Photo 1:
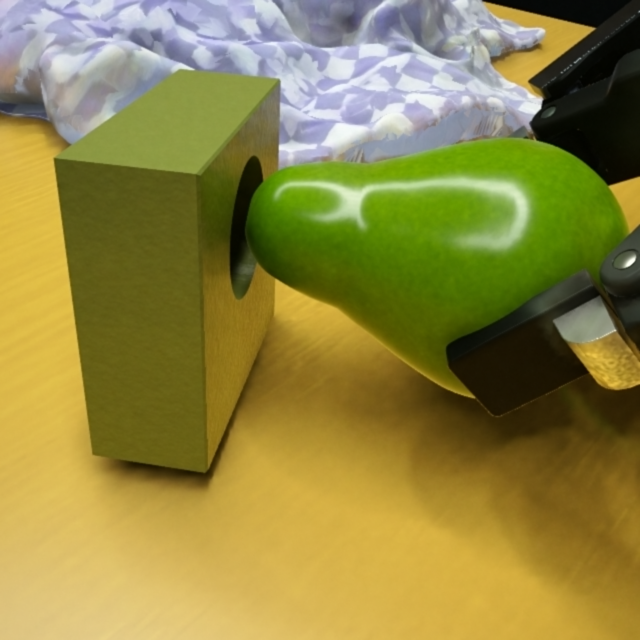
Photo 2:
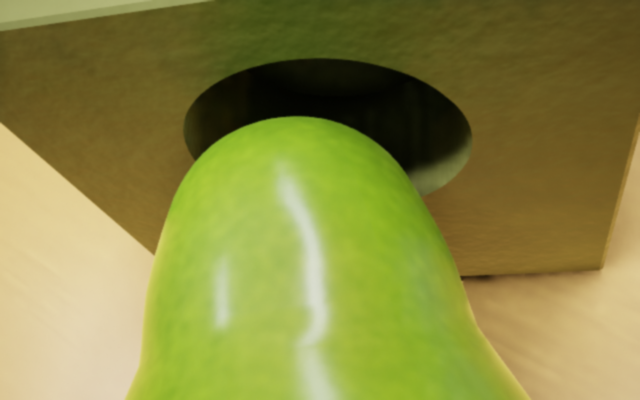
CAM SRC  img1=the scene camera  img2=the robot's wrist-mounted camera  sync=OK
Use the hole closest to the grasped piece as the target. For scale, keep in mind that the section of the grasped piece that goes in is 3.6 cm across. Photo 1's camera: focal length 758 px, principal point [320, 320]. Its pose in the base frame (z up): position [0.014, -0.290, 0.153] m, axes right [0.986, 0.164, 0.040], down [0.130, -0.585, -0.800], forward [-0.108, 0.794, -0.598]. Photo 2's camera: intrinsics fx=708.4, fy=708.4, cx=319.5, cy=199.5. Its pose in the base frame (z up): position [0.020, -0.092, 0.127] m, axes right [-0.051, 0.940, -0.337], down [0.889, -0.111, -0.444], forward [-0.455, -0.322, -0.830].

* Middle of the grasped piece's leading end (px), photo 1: [248, 212]
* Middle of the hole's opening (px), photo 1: [248, 228]
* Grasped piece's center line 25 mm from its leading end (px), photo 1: [343, 235]
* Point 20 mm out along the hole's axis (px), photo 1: [323, 237]
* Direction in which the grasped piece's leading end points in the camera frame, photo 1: [-0.97, -0.21, -0.12]
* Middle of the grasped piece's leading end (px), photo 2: [280, 132]
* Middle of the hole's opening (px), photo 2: [326, 149]
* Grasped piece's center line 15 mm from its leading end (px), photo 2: [295, 247]
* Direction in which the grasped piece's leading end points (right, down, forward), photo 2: [-0.14, -0.94, 0.31]
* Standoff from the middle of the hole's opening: 1.0 mm
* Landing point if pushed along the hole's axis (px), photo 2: [281, 125]
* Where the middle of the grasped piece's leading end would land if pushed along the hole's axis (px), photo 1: [244, 212]
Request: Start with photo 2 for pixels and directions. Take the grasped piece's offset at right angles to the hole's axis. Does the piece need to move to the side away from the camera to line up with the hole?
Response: Yes
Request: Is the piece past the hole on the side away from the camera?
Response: No
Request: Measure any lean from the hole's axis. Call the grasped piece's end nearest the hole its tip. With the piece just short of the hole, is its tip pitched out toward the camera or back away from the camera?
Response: Out toward the camera
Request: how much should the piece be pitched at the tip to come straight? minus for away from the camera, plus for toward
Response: -8°
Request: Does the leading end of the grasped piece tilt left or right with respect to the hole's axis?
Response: Left
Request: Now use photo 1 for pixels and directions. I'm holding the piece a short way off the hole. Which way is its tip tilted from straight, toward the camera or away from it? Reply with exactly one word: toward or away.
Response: toward
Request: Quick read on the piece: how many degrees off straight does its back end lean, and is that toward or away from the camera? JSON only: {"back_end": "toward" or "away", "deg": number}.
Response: {"back_end": "away", "deg": 12}
